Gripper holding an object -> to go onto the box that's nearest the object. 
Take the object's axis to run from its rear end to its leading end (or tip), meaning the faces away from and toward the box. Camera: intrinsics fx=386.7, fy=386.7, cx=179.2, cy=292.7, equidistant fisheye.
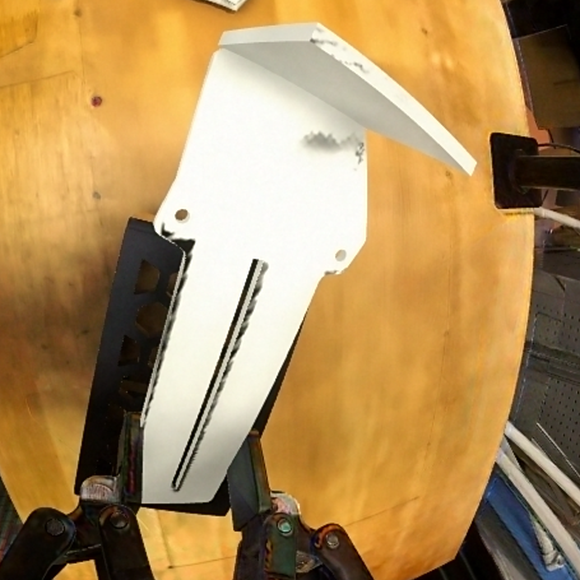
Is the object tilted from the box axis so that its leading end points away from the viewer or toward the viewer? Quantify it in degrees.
14° toward
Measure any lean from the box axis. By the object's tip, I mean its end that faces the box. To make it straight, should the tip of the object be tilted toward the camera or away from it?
The tip should be tilted 14° away from the camera.
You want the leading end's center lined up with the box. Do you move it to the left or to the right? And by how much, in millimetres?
15.6 mm left
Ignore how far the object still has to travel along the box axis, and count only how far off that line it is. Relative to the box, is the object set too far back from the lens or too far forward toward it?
Too far forward toward the lens, 31.1 mm.
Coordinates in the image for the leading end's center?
(215, 346)
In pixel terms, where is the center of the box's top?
(185, 399)
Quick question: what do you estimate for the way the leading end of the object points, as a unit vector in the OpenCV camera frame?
[-0.14, -0.45, 0.88]
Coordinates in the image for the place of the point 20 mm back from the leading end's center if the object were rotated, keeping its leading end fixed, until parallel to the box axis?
(227, 372)
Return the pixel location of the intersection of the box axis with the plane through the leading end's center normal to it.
(192, 436)
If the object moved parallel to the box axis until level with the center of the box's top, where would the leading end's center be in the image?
(203, 321)
